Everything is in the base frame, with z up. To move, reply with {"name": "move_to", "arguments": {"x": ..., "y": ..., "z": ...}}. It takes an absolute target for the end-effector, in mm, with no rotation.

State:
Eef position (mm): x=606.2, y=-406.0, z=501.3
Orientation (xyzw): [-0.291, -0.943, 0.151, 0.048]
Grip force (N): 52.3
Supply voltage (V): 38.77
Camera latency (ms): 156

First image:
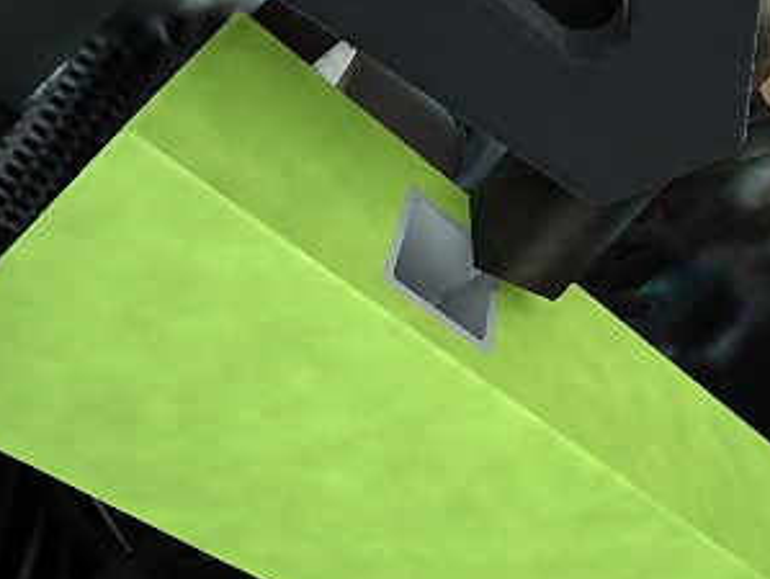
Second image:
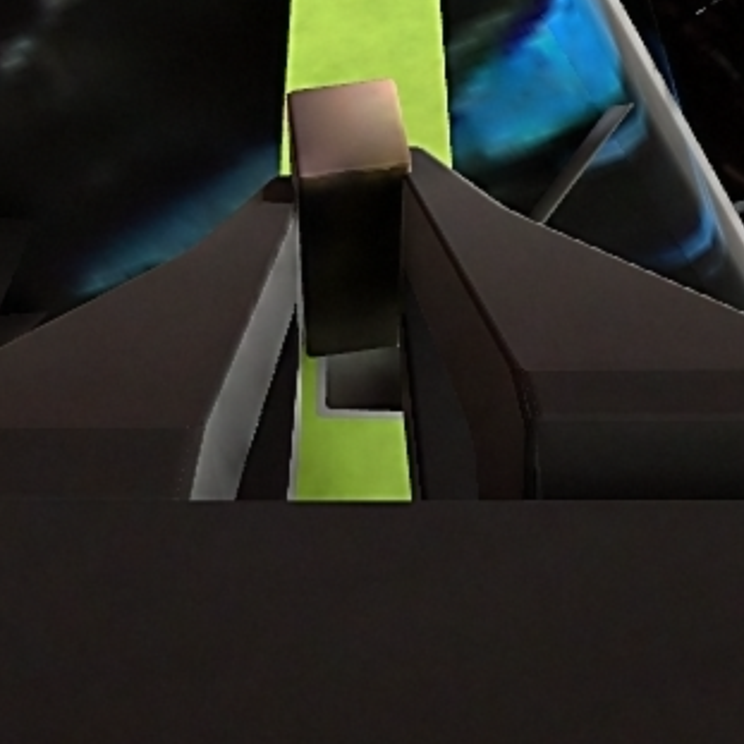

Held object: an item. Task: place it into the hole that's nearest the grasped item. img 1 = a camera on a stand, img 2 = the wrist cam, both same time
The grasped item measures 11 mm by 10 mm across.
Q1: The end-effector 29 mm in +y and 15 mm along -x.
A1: {"name": "move_to", "arguments": {"x": 591.2, "y": -377.0, "z": 501.3}}
